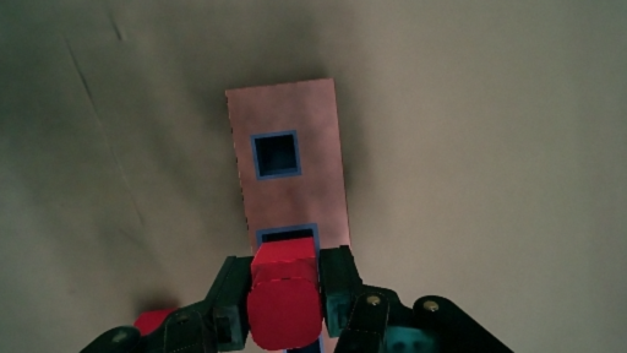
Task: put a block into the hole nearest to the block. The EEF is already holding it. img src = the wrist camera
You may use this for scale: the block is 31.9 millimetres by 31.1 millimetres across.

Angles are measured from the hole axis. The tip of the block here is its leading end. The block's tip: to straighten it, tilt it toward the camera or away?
Toward, by 8°.

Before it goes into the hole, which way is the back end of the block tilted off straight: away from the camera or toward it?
The back end is tilted 8° toward the camera.
